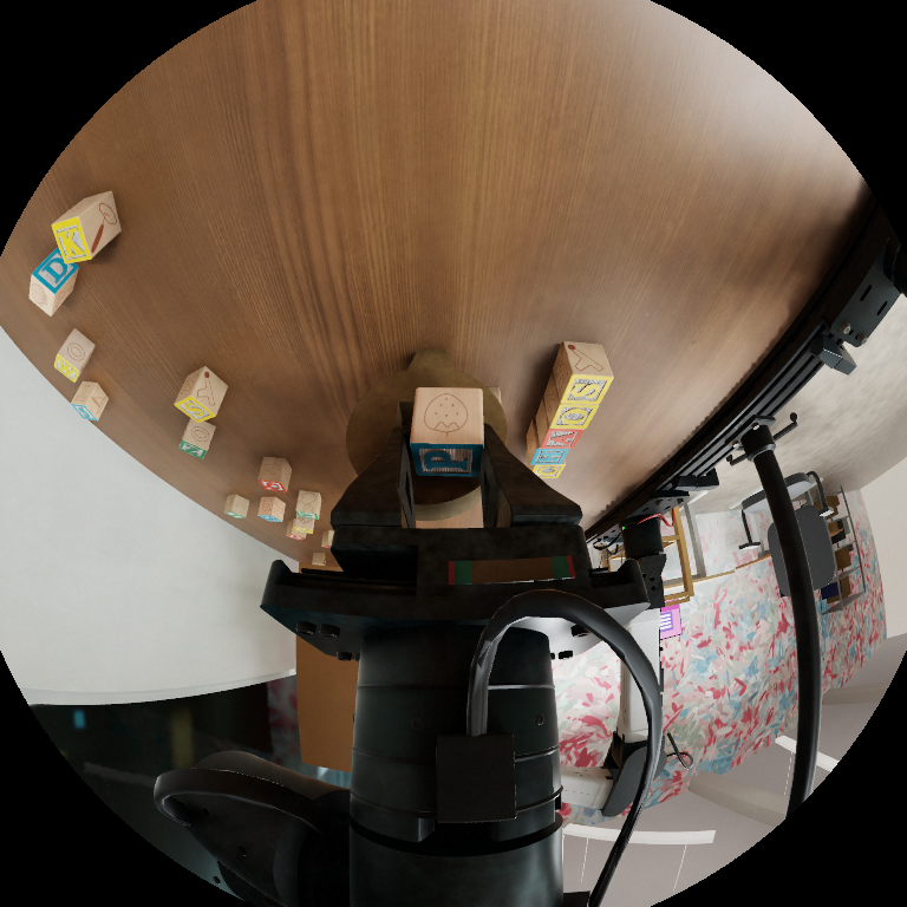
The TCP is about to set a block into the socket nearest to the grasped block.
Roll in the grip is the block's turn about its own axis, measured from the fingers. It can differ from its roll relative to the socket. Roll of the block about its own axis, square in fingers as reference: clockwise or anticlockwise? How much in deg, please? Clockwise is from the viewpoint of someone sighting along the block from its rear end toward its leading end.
2° clockwise
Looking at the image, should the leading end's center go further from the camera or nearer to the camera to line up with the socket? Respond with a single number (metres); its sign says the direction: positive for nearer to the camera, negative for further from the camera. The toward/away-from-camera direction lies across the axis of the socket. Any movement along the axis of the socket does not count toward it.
-0.020
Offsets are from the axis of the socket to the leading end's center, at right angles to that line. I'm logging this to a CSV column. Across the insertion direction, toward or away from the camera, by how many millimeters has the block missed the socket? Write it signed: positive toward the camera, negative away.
20
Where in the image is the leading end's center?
(449, 449)
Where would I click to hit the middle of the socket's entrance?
(425, 426)
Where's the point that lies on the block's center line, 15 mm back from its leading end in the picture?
(448, 432)
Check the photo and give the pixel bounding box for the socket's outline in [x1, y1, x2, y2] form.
[391, 401, 457, 454]
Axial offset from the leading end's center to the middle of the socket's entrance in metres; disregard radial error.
0.007 m
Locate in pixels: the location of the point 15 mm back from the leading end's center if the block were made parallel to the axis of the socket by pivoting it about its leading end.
(448, 433)
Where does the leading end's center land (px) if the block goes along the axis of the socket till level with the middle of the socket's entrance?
(449, 456)
